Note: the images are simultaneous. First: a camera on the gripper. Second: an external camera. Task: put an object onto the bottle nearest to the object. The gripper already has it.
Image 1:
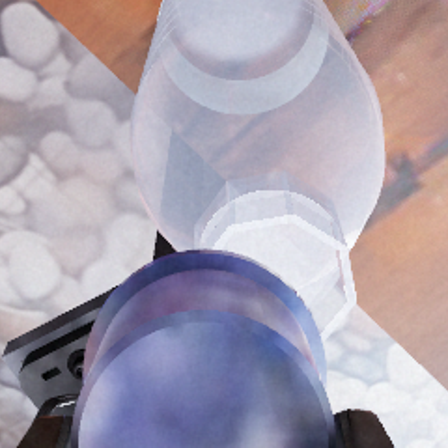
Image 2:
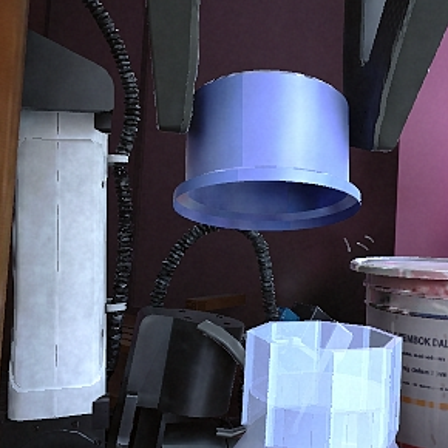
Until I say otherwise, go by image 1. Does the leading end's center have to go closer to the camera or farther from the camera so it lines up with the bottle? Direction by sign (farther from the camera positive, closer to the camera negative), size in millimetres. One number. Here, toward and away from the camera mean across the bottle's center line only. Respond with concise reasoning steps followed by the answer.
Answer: Image 1: leading end at x=205, y=367, bottle at x=275, y=288
Image 2: leading end at x=267, y=209, bottle at x=325, y=334
Let g be the gap along the axis, d the offset away from image 1's camera, and s the offset to the right in image 1
s ≈ -11.3 mm
In image 1 it looks 9.3 mm out along the axis: 0.56 g + 0.83 d + 0.06 s = 9.3
In image 2 it looks 20.9 mm out along the axis: 0.98 g - 0.17 d + 0.07 s = 20.9
Solving: g = 21.7 mm, d = -2.6 mm
Answer: 2.6
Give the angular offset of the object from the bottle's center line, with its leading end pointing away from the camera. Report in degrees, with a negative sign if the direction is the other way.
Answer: 15
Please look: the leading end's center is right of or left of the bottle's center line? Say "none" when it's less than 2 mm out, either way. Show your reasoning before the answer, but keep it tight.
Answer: Leading end at x=205, y=367, bottle at x=275, y=288
Gap along the axis ≈ 21.6 mm
Pushed straight on, it lands at x=206, y=278
Its miss has a component of 68.3 px left
Scale that way ≈ 6.06 px/mm
Offset = 68.3 / 6.06 = 11.3 mm
Answer: Left
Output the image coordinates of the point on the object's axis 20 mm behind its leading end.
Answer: x=203, y=446
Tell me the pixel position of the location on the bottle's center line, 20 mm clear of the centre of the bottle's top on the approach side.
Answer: x=286, y=370
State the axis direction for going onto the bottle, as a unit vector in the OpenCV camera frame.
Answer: [0.00, -0.28, 0.96]
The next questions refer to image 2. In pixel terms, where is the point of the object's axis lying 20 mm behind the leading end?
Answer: x=268, y=106
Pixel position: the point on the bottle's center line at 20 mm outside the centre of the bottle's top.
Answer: x=331, y=221
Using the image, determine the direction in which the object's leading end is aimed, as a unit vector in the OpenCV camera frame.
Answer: [0.01, 0.95, -0.30]
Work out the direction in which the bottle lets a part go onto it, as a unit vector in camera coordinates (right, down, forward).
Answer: [-0.05, 1.00, -0.05]
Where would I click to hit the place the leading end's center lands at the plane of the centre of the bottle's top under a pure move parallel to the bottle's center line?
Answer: x=260, y=332
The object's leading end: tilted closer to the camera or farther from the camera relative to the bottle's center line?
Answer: Closer
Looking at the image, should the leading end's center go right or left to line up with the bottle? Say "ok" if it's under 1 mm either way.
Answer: Right
